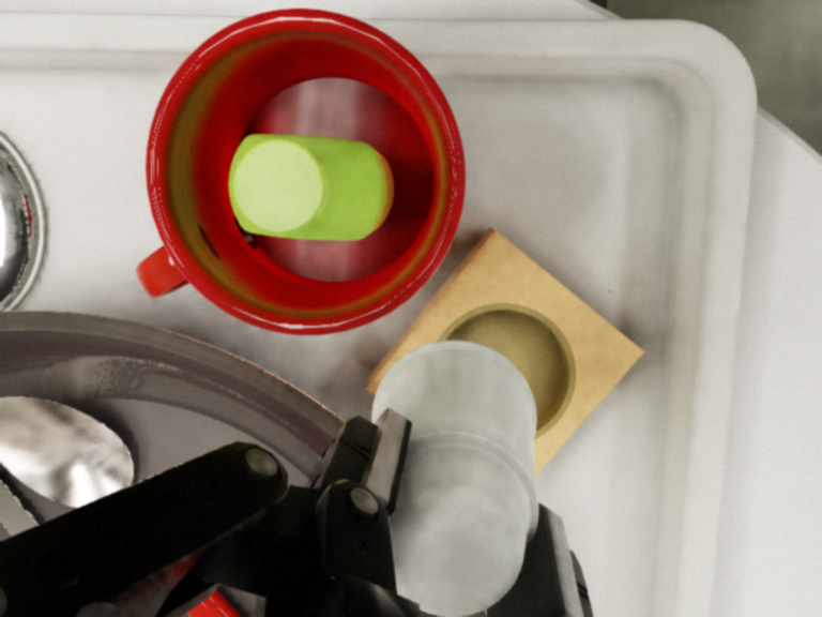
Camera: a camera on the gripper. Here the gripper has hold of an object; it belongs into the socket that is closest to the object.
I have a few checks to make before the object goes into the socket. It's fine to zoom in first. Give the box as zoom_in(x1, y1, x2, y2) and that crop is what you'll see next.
zoom_in(190, 177, 630, 617)
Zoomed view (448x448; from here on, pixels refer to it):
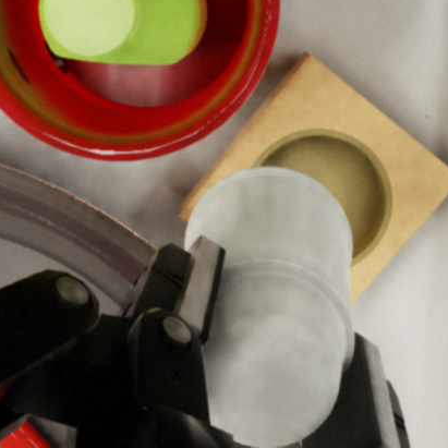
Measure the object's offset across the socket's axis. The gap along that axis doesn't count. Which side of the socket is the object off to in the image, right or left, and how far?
Left, 21 mm
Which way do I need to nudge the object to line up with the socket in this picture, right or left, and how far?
Right, 21 mm
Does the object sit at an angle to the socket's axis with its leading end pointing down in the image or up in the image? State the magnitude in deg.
up, 6°
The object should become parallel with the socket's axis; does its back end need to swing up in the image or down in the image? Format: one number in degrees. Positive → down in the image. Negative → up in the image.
-6
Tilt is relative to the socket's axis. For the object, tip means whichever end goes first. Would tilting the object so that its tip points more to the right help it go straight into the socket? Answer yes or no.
no
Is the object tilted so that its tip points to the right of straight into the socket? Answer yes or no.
yes
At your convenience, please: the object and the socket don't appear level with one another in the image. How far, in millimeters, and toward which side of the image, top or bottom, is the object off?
Toward the top, 5 mm
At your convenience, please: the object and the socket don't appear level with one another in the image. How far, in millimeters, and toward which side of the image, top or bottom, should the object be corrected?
Toward the bottom, 5 mm
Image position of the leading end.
(268, 244)
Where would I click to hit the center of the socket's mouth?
(316, 203)
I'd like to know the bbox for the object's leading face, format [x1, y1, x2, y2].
[186, 165, 351, 319]
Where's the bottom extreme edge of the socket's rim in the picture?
(315, 269)
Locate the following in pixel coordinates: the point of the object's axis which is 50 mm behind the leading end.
(265, 339)
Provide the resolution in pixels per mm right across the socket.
2.7
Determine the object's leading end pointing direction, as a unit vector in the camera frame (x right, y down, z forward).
[0.07, -0.26, 0.96]
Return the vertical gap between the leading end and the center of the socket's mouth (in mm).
65 mm
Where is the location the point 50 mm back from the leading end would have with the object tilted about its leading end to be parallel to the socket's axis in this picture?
(278, 316)
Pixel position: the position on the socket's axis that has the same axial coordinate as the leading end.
(342, 261)
